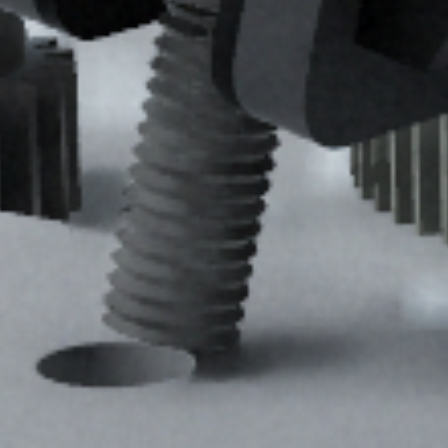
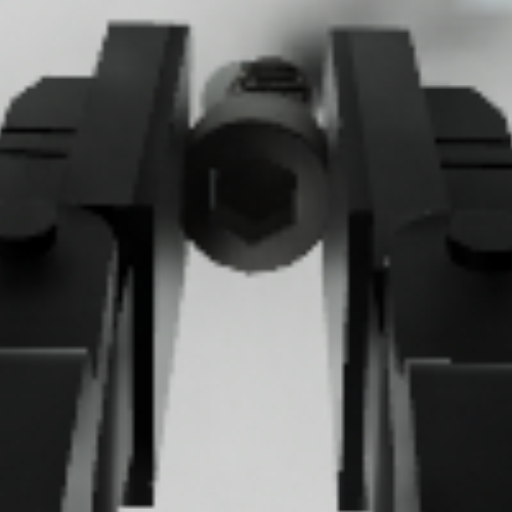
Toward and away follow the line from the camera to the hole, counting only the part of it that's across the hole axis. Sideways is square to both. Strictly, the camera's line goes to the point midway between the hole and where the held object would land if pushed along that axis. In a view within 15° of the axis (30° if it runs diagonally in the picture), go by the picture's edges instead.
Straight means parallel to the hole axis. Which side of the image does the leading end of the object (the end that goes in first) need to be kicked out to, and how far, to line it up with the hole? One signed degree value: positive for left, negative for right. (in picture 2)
-5°
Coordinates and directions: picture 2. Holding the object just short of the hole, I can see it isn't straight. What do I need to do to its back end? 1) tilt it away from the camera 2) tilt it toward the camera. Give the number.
1
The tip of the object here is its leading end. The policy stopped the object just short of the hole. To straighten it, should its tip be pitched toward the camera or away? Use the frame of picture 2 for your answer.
Its tip should be pitched toward the camera.
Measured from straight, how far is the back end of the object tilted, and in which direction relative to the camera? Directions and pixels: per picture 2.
12°, toward the camera
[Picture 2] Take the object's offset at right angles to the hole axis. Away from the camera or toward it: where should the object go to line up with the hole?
Away from it
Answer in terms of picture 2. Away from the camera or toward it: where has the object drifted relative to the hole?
Toward it
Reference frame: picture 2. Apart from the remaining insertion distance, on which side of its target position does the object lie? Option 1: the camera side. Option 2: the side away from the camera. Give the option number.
1
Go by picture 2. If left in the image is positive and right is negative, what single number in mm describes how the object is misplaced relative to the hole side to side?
-1.5 mm
